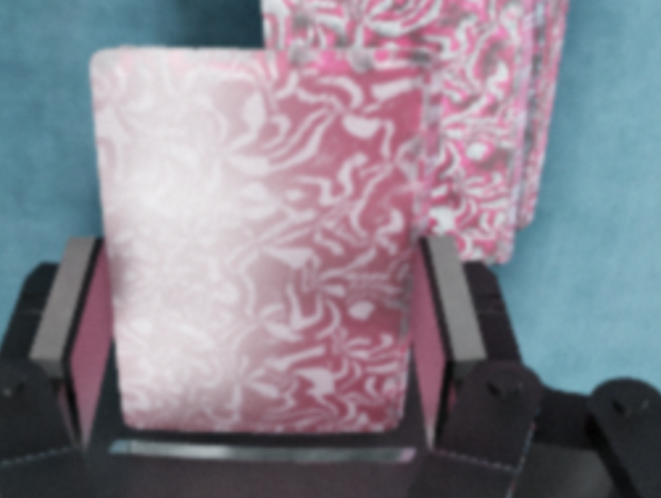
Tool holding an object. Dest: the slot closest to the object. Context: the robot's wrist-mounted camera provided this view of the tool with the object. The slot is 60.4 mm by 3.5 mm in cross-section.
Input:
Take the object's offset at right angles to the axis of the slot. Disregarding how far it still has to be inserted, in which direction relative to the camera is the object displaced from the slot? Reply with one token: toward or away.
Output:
away
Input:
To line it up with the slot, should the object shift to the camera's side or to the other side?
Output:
the camera's side
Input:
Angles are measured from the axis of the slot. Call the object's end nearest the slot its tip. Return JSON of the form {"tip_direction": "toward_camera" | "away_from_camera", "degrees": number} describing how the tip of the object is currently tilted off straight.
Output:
{"tip_direction": "toward_camera", "degrees": 2}
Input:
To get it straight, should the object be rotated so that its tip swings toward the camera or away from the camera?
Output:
Away from the camera
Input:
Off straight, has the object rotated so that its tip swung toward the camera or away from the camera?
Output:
Toward the camera
